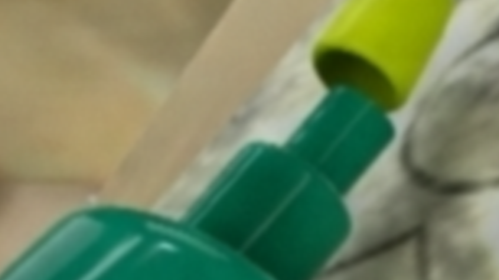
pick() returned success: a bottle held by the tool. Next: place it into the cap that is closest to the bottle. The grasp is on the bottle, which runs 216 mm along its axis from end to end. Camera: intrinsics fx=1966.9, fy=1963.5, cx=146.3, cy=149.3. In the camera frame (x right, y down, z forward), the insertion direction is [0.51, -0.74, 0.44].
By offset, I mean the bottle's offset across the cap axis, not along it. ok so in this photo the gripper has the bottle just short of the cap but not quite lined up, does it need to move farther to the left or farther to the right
farther to the left

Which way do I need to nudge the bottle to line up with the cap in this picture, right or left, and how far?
Left, 3 mm

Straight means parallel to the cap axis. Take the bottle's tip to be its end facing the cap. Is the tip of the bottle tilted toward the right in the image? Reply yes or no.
yes

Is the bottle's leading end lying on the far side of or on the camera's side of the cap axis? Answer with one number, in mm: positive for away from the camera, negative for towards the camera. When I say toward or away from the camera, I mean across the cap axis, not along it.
1

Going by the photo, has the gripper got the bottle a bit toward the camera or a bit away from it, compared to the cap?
A bit away from the camera, 1 mm.

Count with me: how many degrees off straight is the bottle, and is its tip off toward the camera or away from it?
10 degrees, toward the camera.

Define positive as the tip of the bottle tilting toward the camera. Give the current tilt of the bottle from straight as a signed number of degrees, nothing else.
10
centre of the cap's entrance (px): [355, 80]
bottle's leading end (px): [364, 112]
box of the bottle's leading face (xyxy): [332, 84, 395, 140]
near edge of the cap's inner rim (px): [368, 60]
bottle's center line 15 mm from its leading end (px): [277, 213]
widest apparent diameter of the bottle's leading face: 79 px
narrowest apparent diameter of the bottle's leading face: 27 px
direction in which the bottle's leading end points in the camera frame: [0.64, -0.72, 0.27]
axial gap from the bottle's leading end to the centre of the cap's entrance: 2 mm
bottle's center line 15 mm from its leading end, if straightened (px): [297, 217]
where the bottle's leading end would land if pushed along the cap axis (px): [373, 98]
